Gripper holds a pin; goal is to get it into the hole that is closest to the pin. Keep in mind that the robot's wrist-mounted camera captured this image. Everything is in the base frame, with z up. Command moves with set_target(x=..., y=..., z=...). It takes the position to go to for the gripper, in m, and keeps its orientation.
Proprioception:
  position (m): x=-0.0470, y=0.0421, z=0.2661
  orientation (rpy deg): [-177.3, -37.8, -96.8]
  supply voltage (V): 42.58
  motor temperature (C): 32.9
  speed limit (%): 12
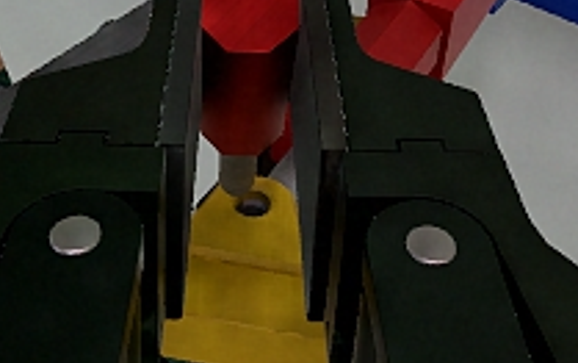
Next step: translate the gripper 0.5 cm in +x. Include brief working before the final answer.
Now at x=-0.0470, y=0.0421, z=0.2661
Move by x=0.0050, y=0.0000, z=0.0000
x: -0.0470 + 0.0050 = -0.0420
y: 0.0421 + 0.0000 = 0.0421
z: 0.2661 + 0.0000 = 0.2661
So: set_target(x=-0.0420, y=0.0421, z=0.2661)
